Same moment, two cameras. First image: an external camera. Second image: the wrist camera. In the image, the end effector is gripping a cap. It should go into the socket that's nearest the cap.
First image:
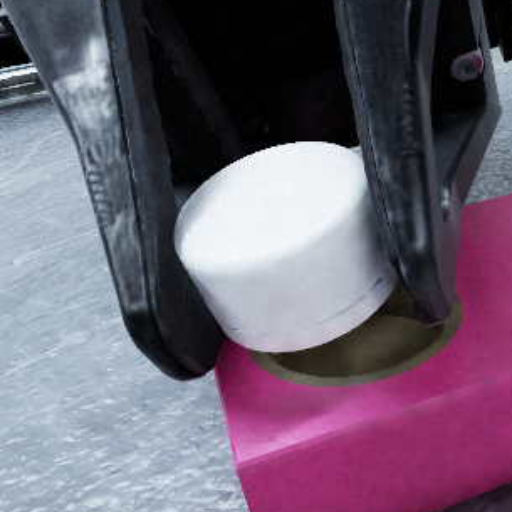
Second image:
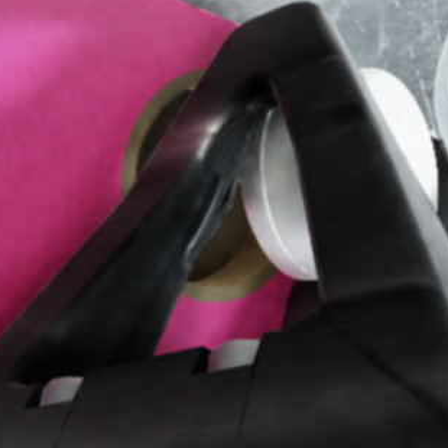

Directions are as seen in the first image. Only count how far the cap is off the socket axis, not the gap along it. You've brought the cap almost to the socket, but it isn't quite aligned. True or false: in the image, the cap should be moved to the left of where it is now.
False
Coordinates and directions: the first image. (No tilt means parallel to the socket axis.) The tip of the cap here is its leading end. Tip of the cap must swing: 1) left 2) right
1
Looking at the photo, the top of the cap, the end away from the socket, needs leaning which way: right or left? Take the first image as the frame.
right
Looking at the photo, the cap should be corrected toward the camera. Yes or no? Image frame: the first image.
No
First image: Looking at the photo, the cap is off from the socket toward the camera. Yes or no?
Yes
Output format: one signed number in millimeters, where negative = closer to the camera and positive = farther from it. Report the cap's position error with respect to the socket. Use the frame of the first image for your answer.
-2.9
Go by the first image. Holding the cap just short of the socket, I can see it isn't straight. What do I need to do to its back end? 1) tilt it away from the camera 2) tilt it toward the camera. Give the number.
1
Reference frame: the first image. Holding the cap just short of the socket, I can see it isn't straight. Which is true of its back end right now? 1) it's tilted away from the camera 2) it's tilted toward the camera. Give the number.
2
